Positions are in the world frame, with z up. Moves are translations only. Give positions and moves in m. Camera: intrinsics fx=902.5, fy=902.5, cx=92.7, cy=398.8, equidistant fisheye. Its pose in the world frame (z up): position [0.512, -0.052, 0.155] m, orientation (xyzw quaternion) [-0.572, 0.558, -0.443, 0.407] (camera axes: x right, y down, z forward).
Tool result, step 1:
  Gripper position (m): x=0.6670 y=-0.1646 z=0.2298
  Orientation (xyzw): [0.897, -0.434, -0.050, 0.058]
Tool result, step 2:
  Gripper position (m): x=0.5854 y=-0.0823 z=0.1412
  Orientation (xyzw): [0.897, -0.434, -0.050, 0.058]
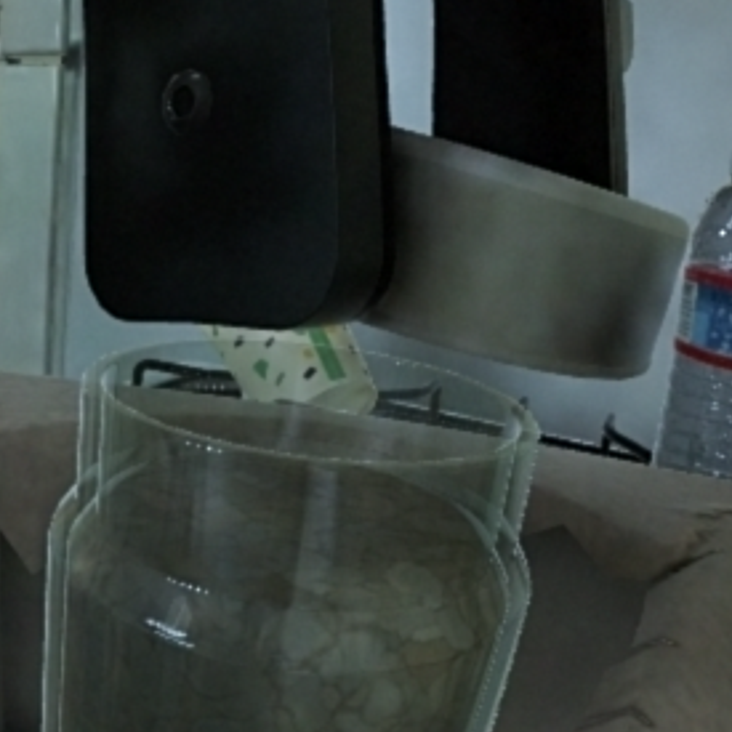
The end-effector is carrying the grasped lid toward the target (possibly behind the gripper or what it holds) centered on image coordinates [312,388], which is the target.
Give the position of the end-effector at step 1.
x=0.6670 y=-0.1646 z=0.2298
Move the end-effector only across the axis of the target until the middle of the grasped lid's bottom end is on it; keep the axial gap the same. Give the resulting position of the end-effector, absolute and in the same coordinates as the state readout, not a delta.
x=0.5818 y=-0.0734 z=0.1412
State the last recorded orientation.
[0.897, -0.434, -0.050, 0.058]
